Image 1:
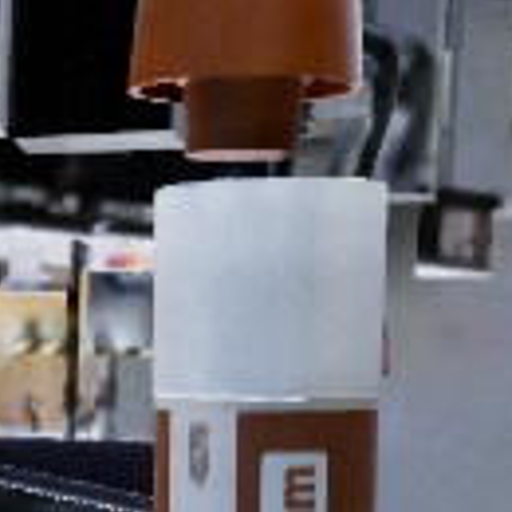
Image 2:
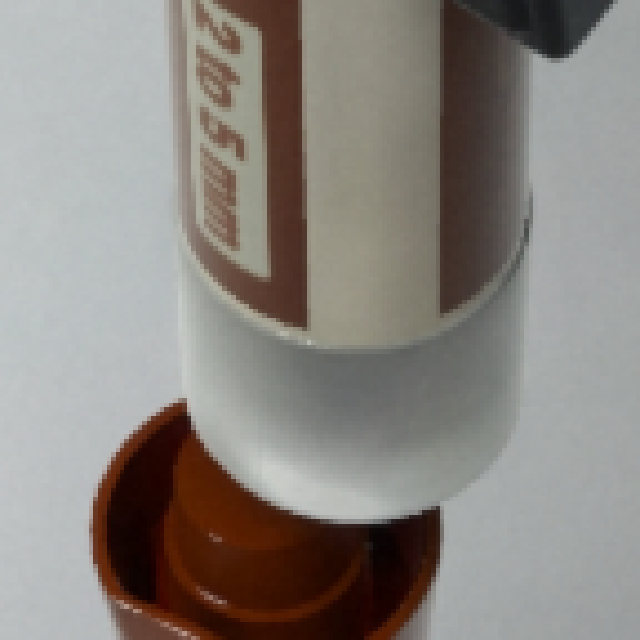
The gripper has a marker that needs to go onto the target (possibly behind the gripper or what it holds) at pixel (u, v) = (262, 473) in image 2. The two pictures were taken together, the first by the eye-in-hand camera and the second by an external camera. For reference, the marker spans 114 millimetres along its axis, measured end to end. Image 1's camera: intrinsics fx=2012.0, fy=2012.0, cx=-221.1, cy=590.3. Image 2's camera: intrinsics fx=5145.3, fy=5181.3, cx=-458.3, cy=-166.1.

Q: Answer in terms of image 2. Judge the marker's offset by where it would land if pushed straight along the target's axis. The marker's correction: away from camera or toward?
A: Toward the camera.
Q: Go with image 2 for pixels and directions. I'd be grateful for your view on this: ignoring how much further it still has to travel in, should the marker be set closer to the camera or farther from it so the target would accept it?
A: closer
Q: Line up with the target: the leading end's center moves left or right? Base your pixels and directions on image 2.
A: Left
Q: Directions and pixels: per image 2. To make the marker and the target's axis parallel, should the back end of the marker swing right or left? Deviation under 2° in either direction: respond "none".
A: none
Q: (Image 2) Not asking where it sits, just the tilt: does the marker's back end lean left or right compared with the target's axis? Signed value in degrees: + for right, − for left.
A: 1
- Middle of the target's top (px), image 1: [241, 155]
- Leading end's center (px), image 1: [269, 186]
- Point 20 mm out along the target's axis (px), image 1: [232, 400]
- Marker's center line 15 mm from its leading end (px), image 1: [265, 377]
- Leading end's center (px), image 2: [353, 378]
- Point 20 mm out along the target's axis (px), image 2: [248, 254]
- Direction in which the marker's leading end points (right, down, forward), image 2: [0.13, 0.62, 0.77]
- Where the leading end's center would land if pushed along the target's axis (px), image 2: [354, 409]
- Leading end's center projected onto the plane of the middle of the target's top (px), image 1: [271, 147]
